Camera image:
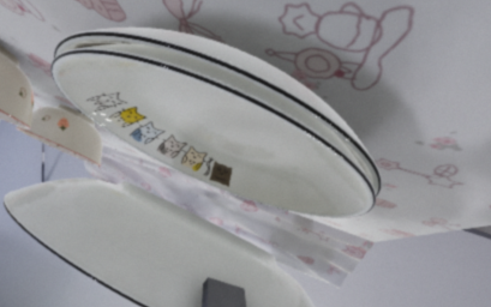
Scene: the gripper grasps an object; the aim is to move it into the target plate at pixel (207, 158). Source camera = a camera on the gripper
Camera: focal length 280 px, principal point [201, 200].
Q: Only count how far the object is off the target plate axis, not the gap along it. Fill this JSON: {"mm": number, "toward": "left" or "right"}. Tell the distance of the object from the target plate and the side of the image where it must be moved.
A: {"mm": 11, "toward": "left"}
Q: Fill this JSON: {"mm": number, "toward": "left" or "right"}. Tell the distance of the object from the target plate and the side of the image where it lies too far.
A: {"mm": 11, "toward": "right"}
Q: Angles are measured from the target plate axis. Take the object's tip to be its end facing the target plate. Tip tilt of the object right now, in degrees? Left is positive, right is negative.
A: -3.8°
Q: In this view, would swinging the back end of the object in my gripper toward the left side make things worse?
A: Yes
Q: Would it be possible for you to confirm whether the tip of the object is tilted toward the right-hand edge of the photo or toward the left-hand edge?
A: It is tilted toward the right-hand edge.
